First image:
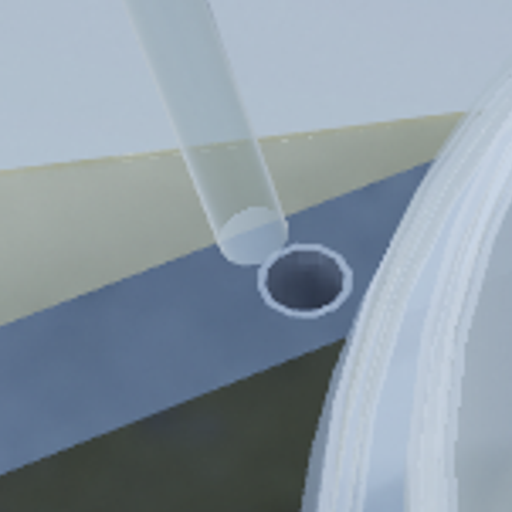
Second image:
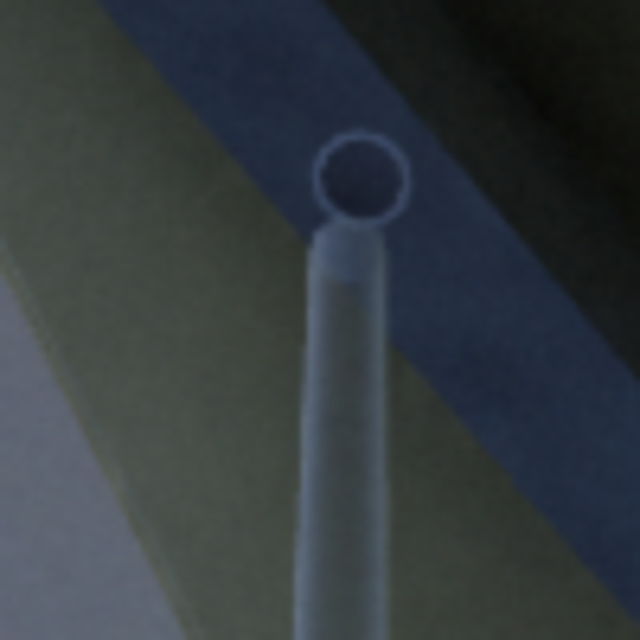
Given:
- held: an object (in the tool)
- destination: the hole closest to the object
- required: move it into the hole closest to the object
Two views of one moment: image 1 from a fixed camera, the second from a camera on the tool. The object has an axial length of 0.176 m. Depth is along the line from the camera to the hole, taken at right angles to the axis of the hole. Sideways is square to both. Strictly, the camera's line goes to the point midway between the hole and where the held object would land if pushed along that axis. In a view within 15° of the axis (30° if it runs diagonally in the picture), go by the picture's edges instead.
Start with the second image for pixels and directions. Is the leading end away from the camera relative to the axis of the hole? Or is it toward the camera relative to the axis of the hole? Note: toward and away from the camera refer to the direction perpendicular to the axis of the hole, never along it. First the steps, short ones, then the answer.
The second image: leading end at [348, 250], hole at [361, 180]
The first image: leading end at [253, 236], hole at [304, 280]
Let g be the gap along the axis, d the offset away from the second image's camera, and s the offset to the right in the second image
s ≈ 1.2 mm
In the second image it looks 5.4 mm out along the axis: 0.33 g + 0.94 d - 0.01 s = 5.4
In the first image it looks 3.7 mm out along the axis: 0.62 g + 0.47 d - 0.62 s = 3.7
Solving: g = 3.8 mm, d = 4.4 mm
Answer: Away

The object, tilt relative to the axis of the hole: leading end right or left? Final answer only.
Left

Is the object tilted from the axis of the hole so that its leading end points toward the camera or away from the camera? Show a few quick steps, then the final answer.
Leading end at [348, 250]
50 mm back along its center line: [340, 623]
If it were straight, that would be at [237, 509]
The difference has a component of 70.4 px away from the camera
At about 13.81 px/mm, that's 70.4 / 13.81 = 5.1 mm
Its tail end leans asin(5.1 / 50) = 6° that way, so its leading end points toward the camera
Answer: Toward
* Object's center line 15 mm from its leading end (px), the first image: [213, 130]
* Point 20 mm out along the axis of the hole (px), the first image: [304, 120]
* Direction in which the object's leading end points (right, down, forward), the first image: [0.23, 0.53, 0.82]
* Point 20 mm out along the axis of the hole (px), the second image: [324, 263]
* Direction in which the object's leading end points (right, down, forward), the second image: [0.00, -0.62, 0.78]
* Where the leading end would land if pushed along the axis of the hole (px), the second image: [354, 234]
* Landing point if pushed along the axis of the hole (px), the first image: [254, 264]

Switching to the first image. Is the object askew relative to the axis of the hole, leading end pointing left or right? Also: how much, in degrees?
11 degrees right
